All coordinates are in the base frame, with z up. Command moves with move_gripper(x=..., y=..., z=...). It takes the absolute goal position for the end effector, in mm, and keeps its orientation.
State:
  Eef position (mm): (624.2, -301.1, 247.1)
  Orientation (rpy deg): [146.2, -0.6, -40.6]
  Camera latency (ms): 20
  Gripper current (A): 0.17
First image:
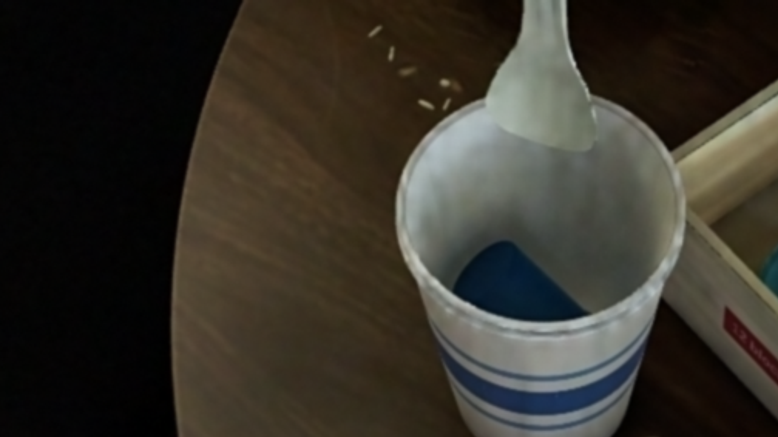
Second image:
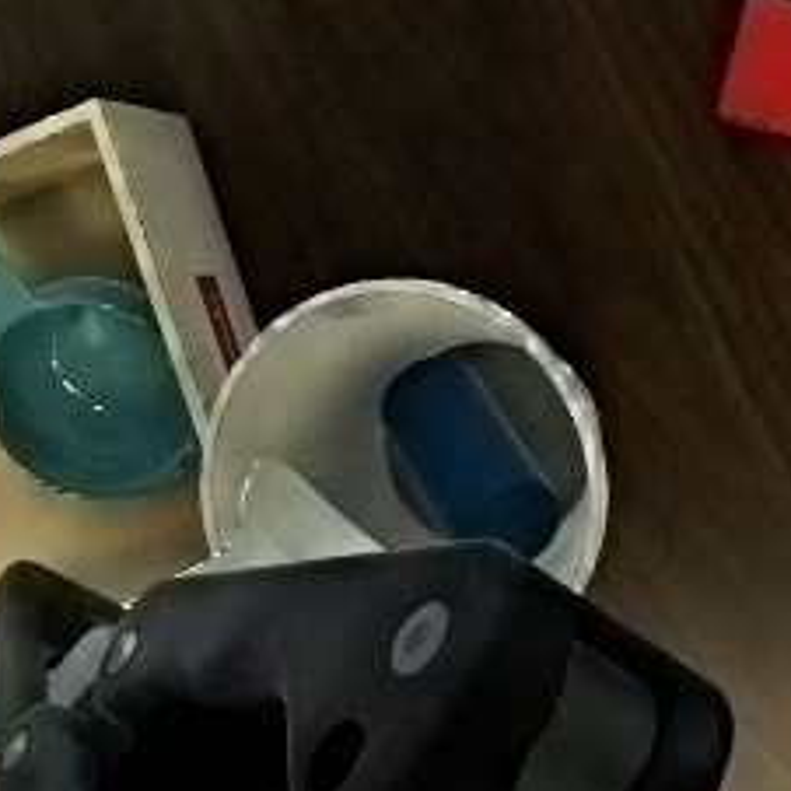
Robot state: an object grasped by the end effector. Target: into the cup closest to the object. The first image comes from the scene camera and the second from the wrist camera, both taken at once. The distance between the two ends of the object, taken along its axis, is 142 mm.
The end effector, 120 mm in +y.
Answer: move_gripper(x=624.2, y=-181.1, z=247.1)
